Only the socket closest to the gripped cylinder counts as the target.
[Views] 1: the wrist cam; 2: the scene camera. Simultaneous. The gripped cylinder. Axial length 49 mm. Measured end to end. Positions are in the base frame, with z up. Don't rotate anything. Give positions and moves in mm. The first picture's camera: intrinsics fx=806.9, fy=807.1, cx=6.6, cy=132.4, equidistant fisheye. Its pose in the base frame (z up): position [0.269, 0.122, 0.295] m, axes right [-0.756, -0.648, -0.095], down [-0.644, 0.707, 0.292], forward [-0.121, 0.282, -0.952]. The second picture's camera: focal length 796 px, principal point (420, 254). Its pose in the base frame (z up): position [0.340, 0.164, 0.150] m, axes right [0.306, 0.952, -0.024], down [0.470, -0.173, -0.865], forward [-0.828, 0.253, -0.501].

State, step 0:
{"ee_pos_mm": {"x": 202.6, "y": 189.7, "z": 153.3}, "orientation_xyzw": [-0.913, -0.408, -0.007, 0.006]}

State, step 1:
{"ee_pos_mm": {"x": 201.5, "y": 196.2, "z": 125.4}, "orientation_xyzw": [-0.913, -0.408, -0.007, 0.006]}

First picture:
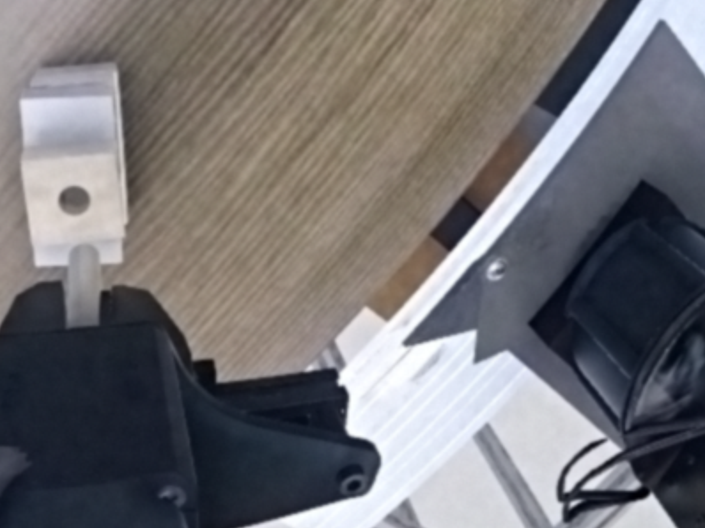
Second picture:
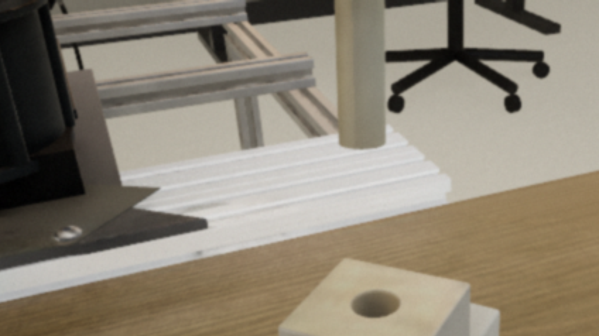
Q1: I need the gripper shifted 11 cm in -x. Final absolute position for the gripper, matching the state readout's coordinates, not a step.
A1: {"x": 91.5, "y": 196.2, "z": 125.4}
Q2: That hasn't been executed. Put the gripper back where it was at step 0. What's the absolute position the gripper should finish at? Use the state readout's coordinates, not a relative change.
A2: {"x": 202.6, "y": 189.7, "z": 153.3}
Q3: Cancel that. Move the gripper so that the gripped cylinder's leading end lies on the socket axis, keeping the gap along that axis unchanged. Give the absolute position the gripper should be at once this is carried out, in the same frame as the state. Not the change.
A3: {"x": 206.4, "y": 195.7, "z": 125.4}
